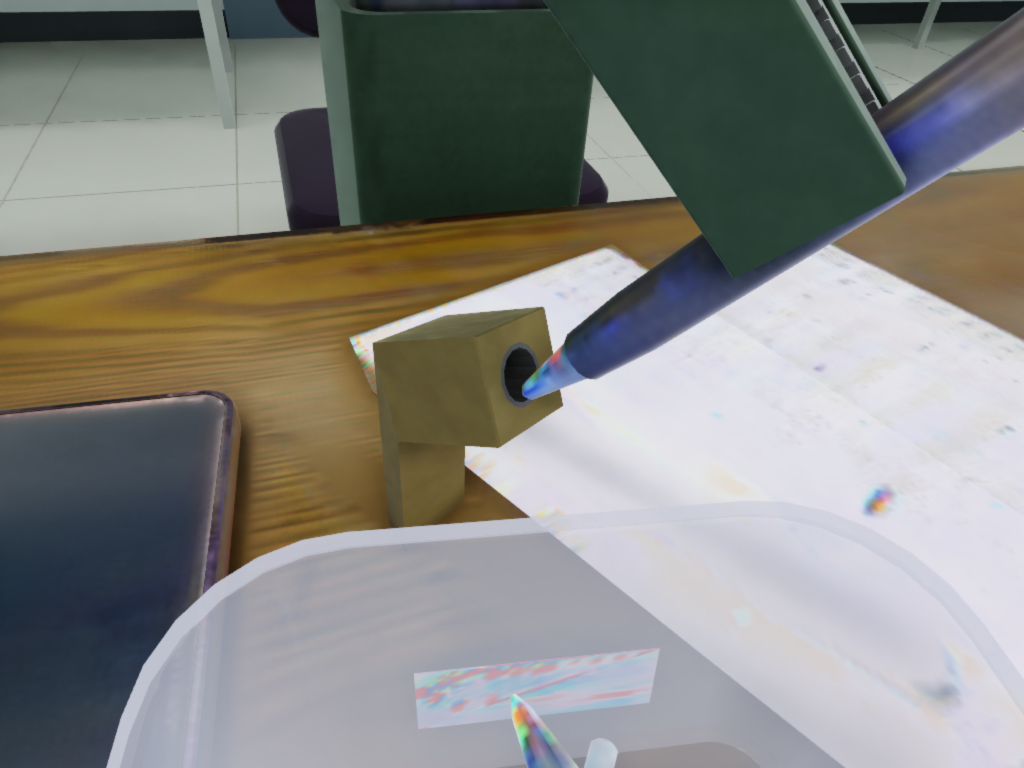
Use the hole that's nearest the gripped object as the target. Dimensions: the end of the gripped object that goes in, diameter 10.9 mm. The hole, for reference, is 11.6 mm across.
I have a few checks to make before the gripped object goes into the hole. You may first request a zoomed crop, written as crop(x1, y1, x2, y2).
crop(460, 250, 700, 490)
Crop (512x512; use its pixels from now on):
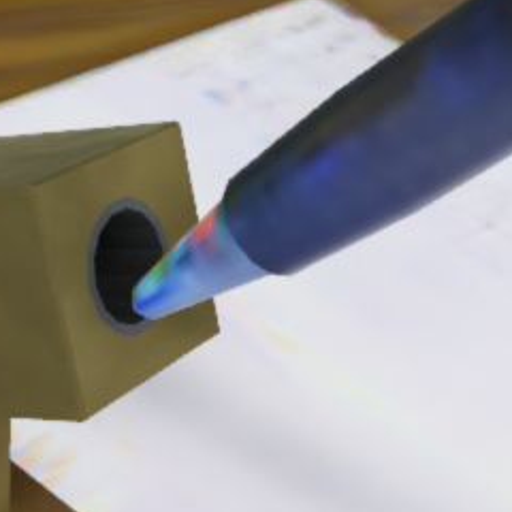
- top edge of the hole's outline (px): x=129, y=207
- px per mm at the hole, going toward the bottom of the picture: 10.2
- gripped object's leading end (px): x=136, y=308
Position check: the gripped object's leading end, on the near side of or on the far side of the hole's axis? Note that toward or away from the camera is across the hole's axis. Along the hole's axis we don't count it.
near side
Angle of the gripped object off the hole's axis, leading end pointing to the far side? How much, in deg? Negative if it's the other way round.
+9.7
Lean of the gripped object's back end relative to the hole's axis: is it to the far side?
no
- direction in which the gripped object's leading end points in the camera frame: [-0.61, 0.42, 0.67]
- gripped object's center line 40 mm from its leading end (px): x=451, y=101
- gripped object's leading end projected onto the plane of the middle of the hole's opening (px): x=124, y=308
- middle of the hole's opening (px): x=130, y=266
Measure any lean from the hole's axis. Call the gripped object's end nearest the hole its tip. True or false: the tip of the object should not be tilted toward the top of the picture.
False
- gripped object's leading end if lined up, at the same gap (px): x=141, y=266
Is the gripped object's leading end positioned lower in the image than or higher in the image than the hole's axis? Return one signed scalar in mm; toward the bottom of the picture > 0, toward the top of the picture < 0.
+4
